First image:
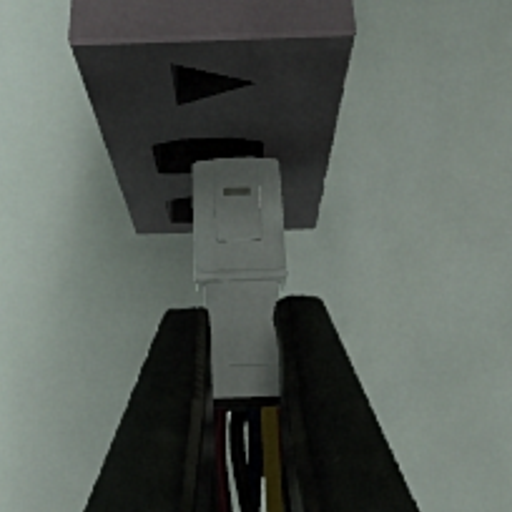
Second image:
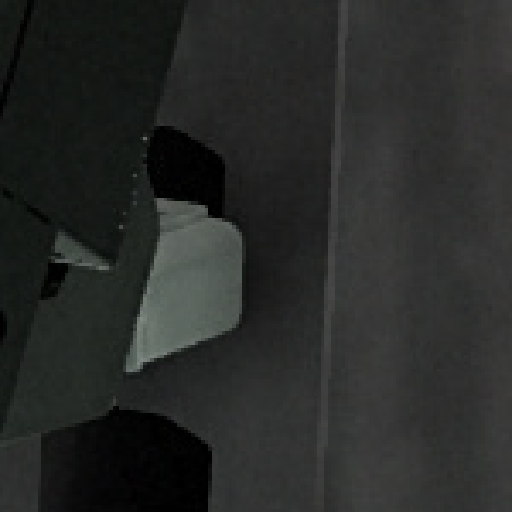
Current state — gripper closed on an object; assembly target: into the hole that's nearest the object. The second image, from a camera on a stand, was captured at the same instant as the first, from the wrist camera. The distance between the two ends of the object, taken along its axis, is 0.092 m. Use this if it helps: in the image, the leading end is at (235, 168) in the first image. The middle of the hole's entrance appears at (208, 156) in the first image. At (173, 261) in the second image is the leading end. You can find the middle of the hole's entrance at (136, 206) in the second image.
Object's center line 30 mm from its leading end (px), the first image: (248, 441)
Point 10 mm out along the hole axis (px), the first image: (210, 238)
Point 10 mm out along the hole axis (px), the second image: (62, 228)
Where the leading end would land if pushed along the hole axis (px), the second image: (175, 261)
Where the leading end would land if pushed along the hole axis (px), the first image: (235, 165)
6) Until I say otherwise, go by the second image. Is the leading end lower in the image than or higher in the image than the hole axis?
Lower
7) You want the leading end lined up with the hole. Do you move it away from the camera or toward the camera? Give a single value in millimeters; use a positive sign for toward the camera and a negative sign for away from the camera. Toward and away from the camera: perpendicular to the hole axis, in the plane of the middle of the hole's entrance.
-1.7
